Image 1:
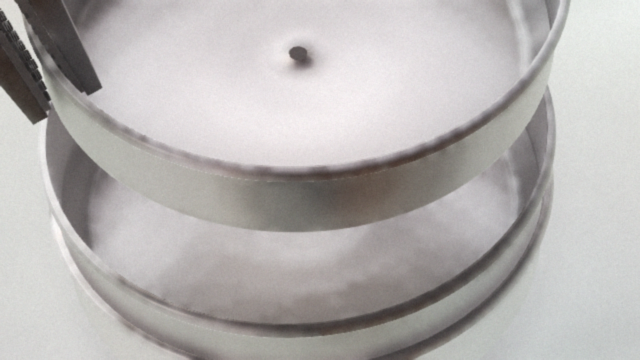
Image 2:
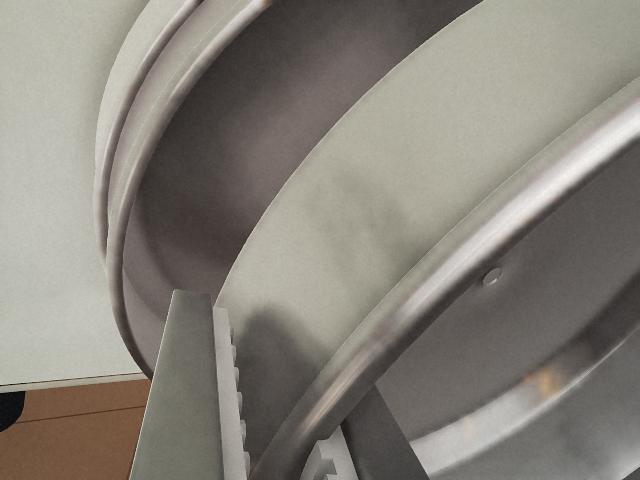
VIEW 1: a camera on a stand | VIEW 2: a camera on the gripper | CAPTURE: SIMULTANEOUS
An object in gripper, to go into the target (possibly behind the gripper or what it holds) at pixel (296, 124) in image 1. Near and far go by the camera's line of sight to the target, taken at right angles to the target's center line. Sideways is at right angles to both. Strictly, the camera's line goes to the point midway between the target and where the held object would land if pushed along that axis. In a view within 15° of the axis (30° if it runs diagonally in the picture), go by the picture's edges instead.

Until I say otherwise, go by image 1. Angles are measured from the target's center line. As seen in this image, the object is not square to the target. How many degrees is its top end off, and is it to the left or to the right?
2 degrees, to the right
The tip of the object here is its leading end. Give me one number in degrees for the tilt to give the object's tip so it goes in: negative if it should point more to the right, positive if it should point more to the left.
-2°
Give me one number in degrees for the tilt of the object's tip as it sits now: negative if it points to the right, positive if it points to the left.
+2°
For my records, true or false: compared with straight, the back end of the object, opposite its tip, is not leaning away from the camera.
True
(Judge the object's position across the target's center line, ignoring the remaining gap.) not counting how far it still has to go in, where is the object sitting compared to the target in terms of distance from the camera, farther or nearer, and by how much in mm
farther, 6.8 mm
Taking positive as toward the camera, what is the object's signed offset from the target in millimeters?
-6.8 mm
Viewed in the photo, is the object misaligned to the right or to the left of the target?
Right
